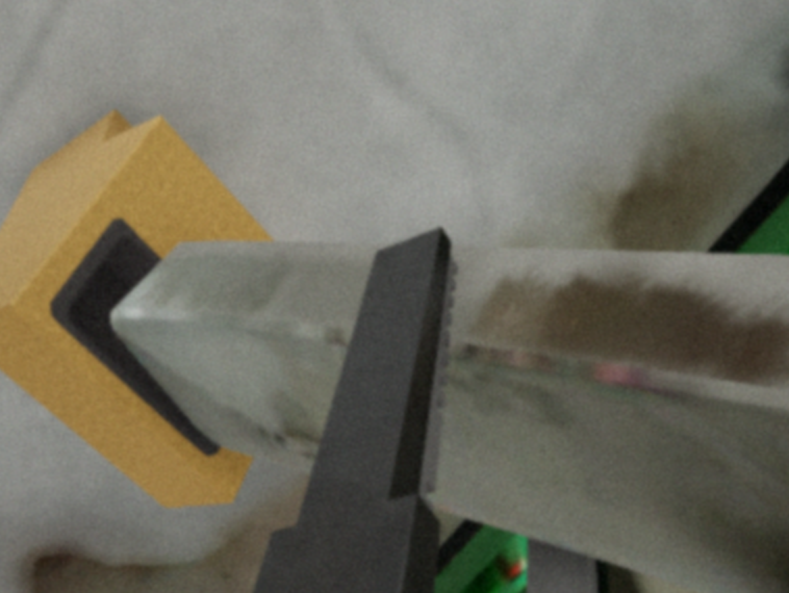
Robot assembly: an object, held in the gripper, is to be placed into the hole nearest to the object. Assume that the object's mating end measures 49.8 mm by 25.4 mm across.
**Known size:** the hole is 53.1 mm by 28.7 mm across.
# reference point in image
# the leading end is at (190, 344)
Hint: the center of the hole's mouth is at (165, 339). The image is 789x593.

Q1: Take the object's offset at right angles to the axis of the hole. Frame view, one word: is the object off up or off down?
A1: down
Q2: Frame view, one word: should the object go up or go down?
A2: up
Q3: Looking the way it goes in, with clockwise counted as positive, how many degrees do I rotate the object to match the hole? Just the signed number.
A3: -4.5
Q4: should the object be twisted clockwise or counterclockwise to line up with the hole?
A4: counterclockwise
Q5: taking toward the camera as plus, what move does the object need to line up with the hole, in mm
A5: -3 mm
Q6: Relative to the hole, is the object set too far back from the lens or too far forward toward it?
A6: Too far forward toward the lens, 3 mm.
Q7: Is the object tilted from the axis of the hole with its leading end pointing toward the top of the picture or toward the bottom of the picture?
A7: Up
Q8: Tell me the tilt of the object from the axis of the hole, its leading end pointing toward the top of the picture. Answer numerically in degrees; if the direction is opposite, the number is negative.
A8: 12.2
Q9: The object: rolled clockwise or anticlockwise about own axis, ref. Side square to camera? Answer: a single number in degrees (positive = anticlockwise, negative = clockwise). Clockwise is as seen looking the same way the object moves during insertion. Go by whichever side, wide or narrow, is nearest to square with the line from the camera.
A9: -34.6
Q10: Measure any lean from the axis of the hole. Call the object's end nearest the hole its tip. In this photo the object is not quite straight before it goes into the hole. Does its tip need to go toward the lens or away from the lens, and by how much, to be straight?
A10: Toward the lens, 9.5°
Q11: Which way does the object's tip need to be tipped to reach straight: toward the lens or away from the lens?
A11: Toward the lens, by 9.5°.
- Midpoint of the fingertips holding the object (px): (495, 375)
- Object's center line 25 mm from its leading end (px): (247, 354)
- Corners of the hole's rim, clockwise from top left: (124, 231), (251, 359), (206, 445), (62, 315)
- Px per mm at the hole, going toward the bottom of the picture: 3.9
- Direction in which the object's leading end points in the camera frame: [-0.69, 0.04, 0.72]
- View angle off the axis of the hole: 37.9 degrees
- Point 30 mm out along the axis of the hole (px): (242, 320)
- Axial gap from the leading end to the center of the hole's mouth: 13 mm
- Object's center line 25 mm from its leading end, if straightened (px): (258, 328)
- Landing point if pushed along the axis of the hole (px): (159, 351)
